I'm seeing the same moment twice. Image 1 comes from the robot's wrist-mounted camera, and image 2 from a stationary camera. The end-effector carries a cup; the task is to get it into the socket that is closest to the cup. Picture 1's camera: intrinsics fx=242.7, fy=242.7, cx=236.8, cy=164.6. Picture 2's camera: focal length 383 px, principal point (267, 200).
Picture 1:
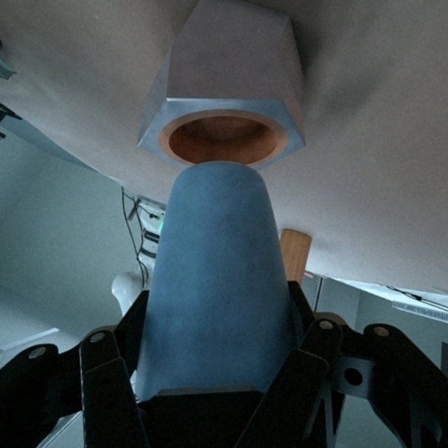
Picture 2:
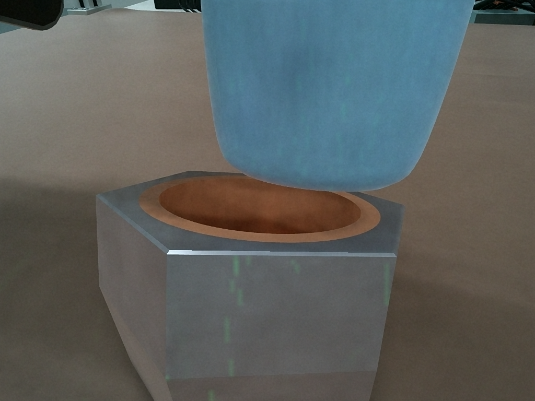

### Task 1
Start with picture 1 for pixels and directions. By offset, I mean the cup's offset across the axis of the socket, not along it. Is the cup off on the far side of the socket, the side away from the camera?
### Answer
Yes

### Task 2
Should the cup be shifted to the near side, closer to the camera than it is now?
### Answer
Yes
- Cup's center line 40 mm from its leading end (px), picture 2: (327, 33)

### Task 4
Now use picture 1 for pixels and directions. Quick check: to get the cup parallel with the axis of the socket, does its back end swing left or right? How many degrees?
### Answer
0°
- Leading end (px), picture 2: (312, 174)
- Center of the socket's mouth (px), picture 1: (223, 146)
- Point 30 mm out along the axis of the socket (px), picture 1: (224, 193)
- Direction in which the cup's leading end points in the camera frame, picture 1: [-0.03, -0.92, 0.39]
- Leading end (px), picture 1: (219, 174)
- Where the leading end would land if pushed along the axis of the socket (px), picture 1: (219, 158)

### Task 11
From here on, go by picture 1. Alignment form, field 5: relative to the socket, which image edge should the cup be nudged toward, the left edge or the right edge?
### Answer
Right edge
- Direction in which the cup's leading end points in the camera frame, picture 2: [-0.07, 0.96, 0.26]
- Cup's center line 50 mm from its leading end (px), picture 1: (220, 254)
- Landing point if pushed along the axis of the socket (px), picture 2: (309, 210)
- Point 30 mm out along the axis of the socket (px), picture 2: (267, 107)
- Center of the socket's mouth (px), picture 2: (260, 199)
